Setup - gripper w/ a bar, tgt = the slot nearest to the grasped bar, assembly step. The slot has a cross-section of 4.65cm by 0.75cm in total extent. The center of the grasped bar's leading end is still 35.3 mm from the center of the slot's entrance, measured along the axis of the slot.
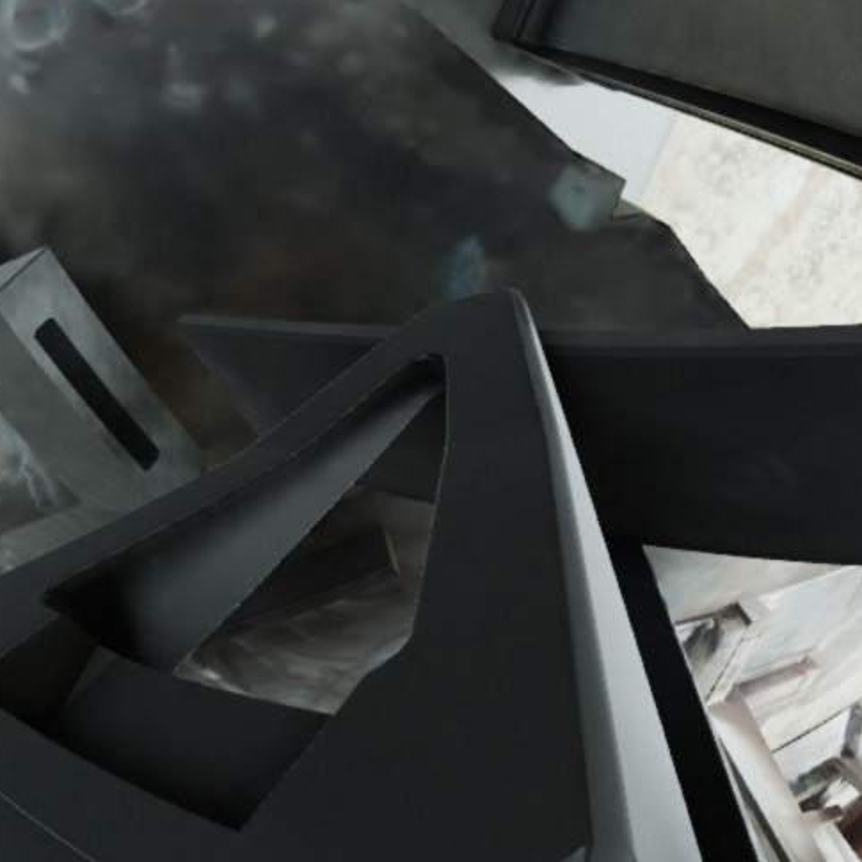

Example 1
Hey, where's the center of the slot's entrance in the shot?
[98, 398]
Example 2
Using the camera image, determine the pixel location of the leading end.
[234, 392]
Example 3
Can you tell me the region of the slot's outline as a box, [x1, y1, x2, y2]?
[31, 314, 161, 473]
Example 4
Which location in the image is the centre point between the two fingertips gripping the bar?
[537, 414]
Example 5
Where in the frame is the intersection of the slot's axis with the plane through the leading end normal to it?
[186, 390]
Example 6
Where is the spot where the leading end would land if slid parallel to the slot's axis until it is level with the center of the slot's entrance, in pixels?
[143, 400]
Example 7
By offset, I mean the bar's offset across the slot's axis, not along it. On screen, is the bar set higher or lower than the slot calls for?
lower
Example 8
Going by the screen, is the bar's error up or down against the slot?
The error is down on the screen.
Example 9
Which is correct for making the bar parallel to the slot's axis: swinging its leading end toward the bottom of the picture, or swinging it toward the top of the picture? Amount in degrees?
down, 10 degrees
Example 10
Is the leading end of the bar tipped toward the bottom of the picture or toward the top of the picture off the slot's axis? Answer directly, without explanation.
up
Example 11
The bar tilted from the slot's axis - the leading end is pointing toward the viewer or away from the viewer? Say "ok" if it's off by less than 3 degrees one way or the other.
away
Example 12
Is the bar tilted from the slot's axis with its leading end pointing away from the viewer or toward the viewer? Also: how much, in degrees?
away, 12 degrees
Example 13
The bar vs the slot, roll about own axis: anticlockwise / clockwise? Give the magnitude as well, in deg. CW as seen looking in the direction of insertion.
clockwise, 1 degree
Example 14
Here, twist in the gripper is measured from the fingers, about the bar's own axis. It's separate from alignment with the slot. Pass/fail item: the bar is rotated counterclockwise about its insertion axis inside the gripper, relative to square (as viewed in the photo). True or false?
False
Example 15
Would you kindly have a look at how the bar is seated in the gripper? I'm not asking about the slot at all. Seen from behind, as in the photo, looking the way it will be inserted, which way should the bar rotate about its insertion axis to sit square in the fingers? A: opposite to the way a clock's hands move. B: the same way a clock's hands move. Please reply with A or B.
A
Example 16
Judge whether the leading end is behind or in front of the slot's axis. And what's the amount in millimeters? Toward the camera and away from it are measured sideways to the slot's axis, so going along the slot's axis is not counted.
behind, 13.9 mm
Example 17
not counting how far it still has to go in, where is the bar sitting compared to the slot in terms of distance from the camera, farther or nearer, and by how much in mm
farther, 13.9 mm
